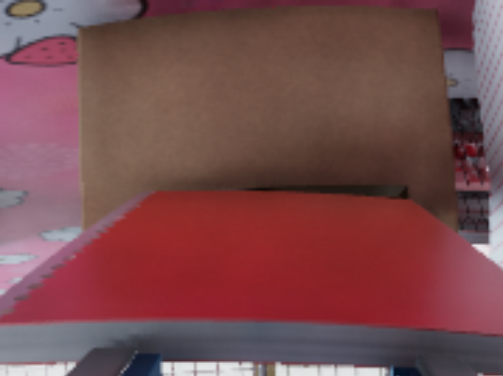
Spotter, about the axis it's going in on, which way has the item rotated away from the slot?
Clockwise
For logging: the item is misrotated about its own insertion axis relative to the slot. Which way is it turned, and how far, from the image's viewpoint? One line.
clockwise 5 degrees
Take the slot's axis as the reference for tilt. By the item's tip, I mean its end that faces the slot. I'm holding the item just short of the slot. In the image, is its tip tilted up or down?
Up
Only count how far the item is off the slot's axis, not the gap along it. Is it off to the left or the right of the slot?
right
